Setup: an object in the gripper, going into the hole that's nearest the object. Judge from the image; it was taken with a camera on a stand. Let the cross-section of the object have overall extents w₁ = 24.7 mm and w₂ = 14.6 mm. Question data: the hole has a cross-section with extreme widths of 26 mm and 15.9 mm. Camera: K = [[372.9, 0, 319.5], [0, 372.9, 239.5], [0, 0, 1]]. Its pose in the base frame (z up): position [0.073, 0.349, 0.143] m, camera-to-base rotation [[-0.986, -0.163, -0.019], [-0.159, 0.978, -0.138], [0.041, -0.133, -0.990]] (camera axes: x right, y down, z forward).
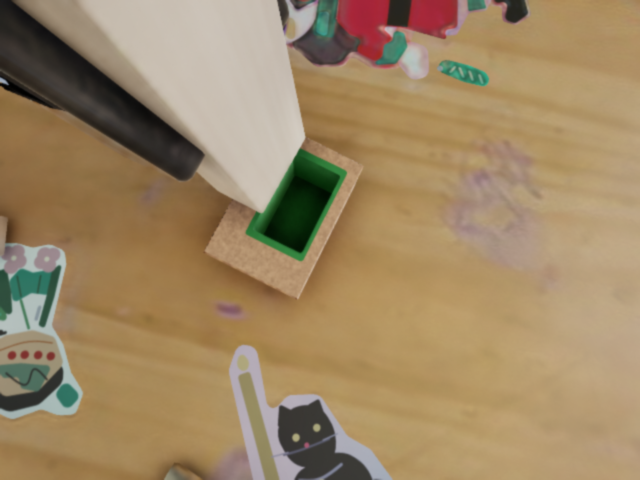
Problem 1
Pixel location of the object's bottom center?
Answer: (261, 163)

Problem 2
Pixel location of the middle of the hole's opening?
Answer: (297, 202)

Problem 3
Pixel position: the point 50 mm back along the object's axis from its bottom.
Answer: (189, 35)

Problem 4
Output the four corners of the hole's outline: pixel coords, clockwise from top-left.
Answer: (292, 152), (340, 175), (301, 253), (251, 229)

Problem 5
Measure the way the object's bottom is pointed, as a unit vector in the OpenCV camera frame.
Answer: [0.05, 0.16, 0.99]

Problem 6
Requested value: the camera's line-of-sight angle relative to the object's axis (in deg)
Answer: 23.9°

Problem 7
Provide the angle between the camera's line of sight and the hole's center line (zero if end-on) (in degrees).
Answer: 13.5°

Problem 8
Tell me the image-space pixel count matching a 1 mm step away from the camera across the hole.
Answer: 3.4

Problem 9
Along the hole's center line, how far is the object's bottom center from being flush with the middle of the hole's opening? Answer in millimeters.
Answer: Hard to tell when looking along the axis: roughly 0 to 11 mm. A side view would help.

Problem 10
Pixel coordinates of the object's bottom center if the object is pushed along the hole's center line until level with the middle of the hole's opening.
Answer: (264, 172)

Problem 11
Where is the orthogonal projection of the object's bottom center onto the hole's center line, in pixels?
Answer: (296, 195)

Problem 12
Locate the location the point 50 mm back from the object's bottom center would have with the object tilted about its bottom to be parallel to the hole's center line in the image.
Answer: (221, 45)

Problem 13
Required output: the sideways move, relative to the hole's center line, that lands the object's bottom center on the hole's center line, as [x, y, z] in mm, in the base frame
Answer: [-10.8, 7.2, 0.0]

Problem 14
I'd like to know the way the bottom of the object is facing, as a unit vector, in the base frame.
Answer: [-0.10, 0.02, -1.00]

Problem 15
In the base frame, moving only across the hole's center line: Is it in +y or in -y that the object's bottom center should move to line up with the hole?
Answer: +y

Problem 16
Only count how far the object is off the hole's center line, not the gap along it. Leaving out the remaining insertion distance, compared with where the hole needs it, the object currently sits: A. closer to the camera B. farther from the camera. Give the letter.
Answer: B

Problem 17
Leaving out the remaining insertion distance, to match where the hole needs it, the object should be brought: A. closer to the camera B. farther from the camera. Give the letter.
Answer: A

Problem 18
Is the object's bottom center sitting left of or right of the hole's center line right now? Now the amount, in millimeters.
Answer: left, 7.2 mm

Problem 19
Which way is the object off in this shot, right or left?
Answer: It's off to the left.

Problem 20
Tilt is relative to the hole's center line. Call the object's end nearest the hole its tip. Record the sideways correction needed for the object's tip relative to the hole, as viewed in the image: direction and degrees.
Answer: Left, 4.8°

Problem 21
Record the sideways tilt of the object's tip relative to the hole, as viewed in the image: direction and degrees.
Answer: Right, 4.8°

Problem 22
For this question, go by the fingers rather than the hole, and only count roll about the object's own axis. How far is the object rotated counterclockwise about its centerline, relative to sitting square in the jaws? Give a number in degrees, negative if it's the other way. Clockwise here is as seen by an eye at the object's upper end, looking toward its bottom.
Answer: -1.0

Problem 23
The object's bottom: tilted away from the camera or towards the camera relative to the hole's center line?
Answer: towards

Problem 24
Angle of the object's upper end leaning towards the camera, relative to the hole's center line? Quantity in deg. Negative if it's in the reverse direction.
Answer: -2.9
